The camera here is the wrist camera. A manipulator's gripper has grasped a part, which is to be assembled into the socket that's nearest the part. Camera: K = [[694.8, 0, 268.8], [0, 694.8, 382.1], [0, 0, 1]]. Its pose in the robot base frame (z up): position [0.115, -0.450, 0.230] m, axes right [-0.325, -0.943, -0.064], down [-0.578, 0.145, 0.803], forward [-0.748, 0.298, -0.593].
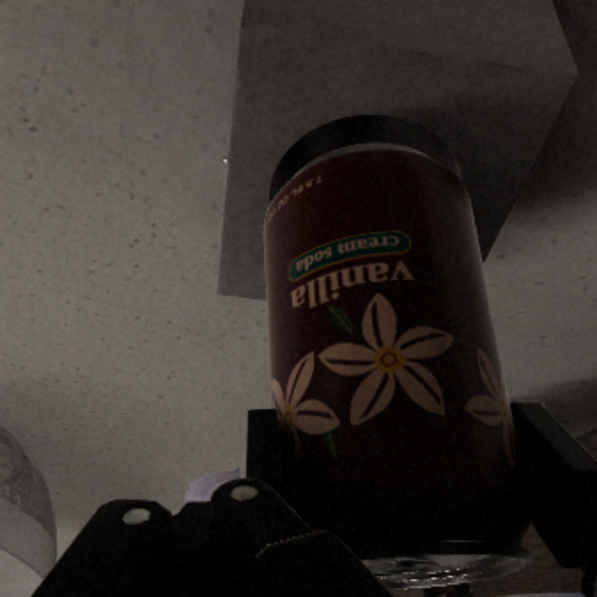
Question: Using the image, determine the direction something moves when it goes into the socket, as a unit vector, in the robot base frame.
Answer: [0.00, 0.00, -1.00]

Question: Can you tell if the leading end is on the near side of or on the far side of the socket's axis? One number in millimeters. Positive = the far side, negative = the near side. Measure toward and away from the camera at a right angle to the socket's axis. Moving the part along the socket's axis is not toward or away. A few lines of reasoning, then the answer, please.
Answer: Leading end at (362, 199), socket at (364, 200)
Gap along the axis ≈ 11.3 mm
Pushed straight in, it lands at (361, 174)
Its miss has a component of 26.2 px to the near side
Scale that way ≈ 2.73 px/mm
Offset = 26.2 / 2.73 = 9.6 mm
=> -9.6

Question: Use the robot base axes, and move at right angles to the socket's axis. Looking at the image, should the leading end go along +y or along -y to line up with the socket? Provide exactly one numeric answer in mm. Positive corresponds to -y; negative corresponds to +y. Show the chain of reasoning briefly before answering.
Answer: Move right ≈ 0.5 mm, along [-0.20, -0.98, 0.00]
Move to the far side ≈ 9.6 mm, along [-0.98, 0.20, 0.00]
y: 0.5 × -0.98 + 9.6 × 0.2 = 1.4 mm
=> -1.4

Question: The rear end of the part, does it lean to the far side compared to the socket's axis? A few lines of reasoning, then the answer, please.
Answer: If it were straight, the part would be seen about 39° from end-on
It's seen about 52° from end-on
Its rear end leans 52 - 39 = 13° to the far side, so its leading end points to the near side
=> yes

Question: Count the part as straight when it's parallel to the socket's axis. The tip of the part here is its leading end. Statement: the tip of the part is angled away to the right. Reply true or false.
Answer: false

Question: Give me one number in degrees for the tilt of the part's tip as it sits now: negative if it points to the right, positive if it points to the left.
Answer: +4°

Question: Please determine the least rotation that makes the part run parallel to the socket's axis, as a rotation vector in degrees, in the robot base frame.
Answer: [-1, 14, 0]

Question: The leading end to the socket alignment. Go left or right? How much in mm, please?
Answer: 0.5 mm right

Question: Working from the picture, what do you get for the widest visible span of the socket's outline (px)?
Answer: 194

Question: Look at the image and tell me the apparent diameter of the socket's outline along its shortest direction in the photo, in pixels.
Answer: 154

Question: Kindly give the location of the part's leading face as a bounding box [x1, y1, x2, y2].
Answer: [279, 139, 447, 247]

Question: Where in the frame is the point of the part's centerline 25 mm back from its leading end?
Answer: (370, 274)

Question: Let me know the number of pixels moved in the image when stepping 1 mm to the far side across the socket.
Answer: 2.6

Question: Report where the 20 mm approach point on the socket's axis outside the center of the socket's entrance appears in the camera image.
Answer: (365, 245)

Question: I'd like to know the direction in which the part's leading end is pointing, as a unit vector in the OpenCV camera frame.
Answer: [-0.04, -0.91, 0.40]

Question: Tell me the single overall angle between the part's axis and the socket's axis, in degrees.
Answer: 14
